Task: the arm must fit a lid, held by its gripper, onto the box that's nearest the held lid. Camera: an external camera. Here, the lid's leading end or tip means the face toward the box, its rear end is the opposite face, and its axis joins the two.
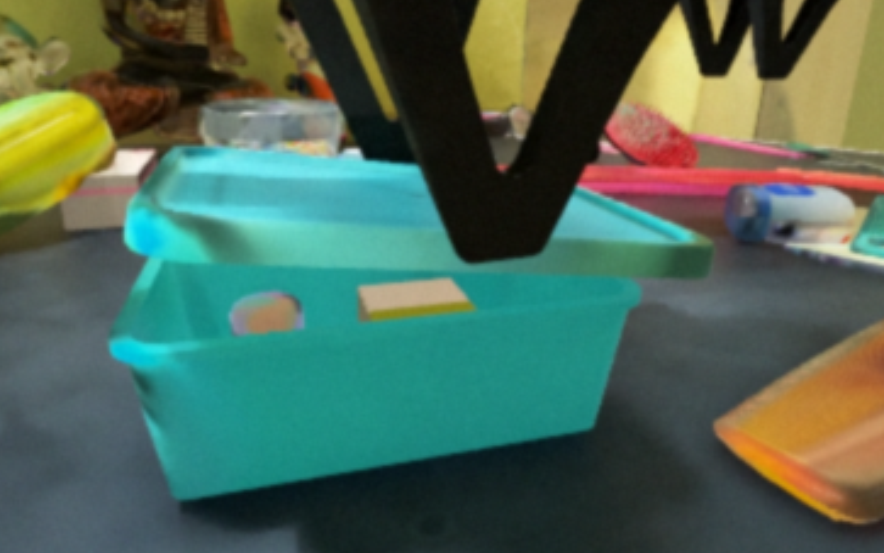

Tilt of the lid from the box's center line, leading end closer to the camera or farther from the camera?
closer

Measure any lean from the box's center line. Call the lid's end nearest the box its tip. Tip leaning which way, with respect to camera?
Toward the camera.

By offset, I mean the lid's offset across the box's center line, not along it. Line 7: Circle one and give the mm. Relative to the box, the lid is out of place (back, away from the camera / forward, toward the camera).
Forward, toward the camera, 8.9 mm

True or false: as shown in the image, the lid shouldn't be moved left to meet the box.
False

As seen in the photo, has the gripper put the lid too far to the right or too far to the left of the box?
It has put it too far to the right.

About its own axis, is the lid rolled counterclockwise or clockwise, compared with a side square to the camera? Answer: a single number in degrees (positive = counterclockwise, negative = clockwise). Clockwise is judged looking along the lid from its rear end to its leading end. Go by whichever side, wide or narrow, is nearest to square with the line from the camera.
+18

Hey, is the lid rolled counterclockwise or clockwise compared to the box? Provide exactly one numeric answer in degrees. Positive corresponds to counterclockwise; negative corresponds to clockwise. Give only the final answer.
+1

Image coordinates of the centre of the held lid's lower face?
(419, 217)

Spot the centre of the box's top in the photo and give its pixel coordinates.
(379, 263)

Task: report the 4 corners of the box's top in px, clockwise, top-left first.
(158, 236), (524, 214), (664, 298), (90, 361)

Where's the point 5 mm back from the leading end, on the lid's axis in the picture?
(422, 195)

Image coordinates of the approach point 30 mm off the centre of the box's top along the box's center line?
(378, 139)

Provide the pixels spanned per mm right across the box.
4.1

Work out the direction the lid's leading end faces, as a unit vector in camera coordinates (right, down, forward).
[-0.14, 0.96, 0.24]

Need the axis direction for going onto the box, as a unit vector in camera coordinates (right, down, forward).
[-0.02, 0.96, 0.28]

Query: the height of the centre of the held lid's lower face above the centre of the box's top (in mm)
14.1 mm

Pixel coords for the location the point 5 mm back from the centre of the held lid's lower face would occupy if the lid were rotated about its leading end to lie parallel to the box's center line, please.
(420, 195)

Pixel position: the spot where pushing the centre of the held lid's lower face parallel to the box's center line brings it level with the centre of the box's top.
(418, 277)

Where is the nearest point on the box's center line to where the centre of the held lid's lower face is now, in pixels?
(378, 207)
